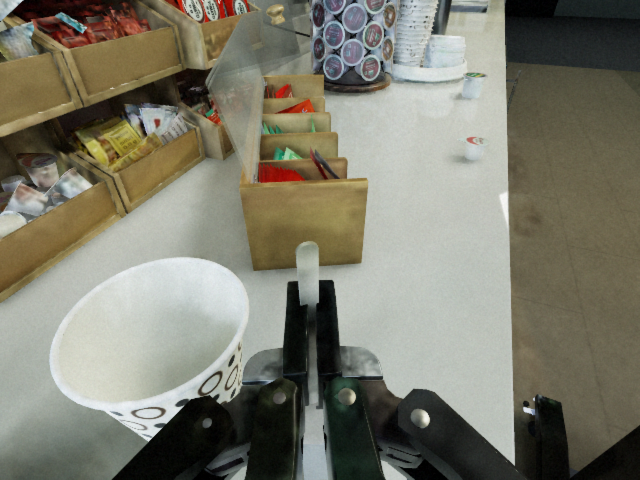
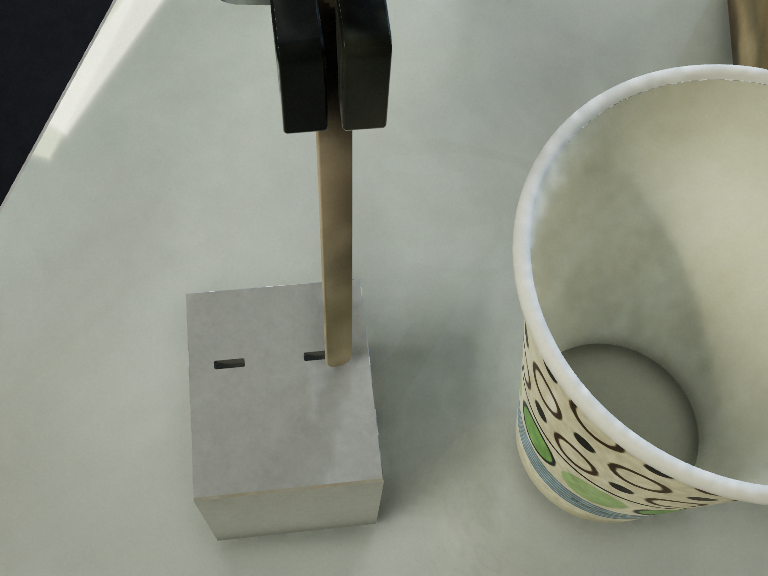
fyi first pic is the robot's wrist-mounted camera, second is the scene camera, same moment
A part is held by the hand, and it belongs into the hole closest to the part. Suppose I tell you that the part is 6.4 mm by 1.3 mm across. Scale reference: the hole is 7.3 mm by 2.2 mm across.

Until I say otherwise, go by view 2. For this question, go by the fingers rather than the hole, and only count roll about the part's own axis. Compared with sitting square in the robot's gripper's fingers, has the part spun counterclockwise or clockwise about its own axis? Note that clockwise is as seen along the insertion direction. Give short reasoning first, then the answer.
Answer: Across its leading end, its midline runs from (328, 367) to (349, 360)
Square in the fingers, that would run from (327, 365) to (350, 362)
So it's rolled about 14° counterclockwise
So: Counterclockwise

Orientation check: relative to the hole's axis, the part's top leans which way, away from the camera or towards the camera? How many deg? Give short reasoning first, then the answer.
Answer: If it were straight, the part would be seen about 20° from end-on
It's seen about 31° from end-on
Its top leans 31 - 20 = 11° away from the camera, so its leading end points towards the camera
So: Away, 11°

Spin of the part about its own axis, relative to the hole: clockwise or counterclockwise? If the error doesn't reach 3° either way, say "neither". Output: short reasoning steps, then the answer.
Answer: Across its leading end, its midline runs from (328, 367) to (349, 360)
Matched to the hole, that would run from (327, 365) to (350, 362)
So it's rolled about 14° counterclockwise
So: Counterclockwise

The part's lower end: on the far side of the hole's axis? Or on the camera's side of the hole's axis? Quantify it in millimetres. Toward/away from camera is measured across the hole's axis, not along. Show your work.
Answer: View 2: leading end at (338, 364), hole at (318, 355)
View 1: leading end at (314, 402), hole at (322, 407)
Let g be the gap along the axis, d the offset away from view 2's camera, and s the offset to the right in view 2
s ≈ 4.7 mm
In view 2 it looks -2.3 mm out along the axis: 0.35 g + 0.94 d - 0.03 s = -2.3
In view 1 it looks 2.6 mm out along the axis: 0.44 g - 0.9 d + 0.02 s = 2.6
Solving: g = 0.6 mm, d = -2.5 mm
So: Camera's side, 2.5 mm
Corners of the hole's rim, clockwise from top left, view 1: (315, 405), (328, 405), (329, 408), (316, 409)
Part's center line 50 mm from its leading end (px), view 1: (312, 368)
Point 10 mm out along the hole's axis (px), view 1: (322, 398)
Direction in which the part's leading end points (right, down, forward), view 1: [0.00, 0.65, 0.76]
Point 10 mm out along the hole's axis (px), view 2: (318, 340)
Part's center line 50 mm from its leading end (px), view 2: (336, 233)
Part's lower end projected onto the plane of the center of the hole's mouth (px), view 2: (338, 364)
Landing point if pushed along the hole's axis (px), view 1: (314, 402)
